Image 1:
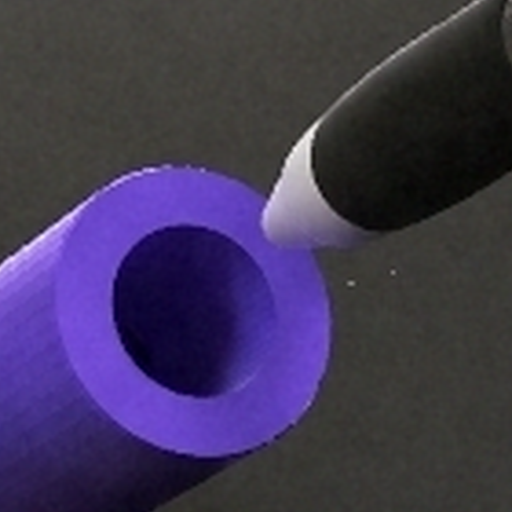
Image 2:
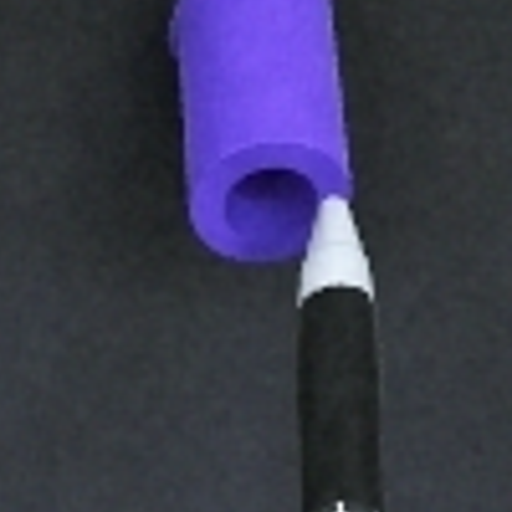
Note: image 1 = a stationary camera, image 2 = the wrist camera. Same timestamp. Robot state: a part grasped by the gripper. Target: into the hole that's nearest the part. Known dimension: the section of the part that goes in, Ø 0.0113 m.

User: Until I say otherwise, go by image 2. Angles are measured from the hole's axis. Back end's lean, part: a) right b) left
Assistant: b
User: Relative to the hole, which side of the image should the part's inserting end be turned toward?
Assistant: Left
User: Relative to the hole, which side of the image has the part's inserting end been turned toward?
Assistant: Right
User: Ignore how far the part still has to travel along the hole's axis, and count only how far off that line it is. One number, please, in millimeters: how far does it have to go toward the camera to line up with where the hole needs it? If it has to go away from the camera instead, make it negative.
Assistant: -1.5 mm
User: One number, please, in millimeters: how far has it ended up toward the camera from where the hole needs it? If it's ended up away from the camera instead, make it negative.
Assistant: +1.5 mm
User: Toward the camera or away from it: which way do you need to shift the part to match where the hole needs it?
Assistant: Away
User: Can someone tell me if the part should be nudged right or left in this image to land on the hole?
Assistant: It should be nudged left.
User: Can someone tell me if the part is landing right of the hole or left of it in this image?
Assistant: It's landing right of it.
